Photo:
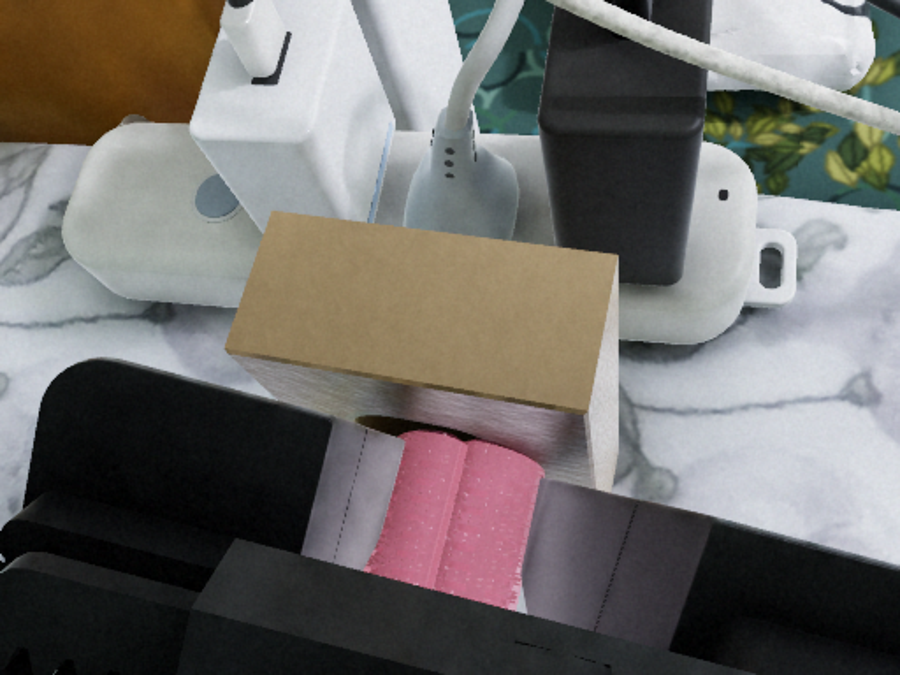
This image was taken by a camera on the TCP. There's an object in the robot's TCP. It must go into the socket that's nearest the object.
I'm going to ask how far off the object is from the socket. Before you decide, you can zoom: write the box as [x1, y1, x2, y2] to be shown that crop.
[190, 200, 640, 650]
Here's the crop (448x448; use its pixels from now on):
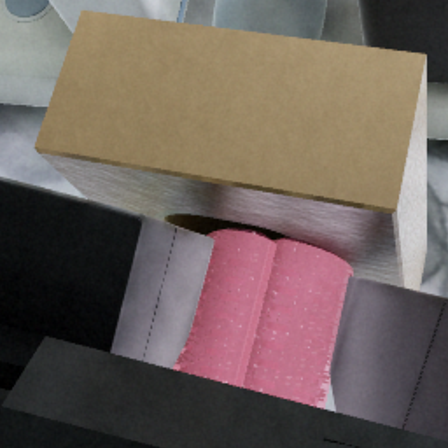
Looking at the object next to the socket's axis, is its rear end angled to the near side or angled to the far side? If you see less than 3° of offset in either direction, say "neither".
neither
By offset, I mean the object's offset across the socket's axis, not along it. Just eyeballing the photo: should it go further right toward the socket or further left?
It should go further left.
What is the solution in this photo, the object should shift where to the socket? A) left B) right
A
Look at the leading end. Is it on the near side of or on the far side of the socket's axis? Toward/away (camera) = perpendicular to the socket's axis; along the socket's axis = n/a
near side
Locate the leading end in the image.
(280,251)
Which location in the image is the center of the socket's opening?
(238,240)
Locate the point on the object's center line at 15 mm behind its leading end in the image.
(261,331)
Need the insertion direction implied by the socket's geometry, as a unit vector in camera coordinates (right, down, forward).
[0.23, -0.91, 0.34]
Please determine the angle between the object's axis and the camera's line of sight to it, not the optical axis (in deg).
76
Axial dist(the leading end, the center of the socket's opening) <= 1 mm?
yes
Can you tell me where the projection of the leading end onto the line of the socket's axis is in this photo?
(238,243)
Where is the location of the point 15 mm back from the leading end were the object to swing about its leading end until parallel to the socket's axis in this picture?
(261,331)
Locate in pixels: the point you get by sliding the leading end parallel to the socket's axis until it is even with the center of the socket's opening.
(281,248)
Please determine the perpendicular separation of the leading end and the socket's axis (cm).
0.8
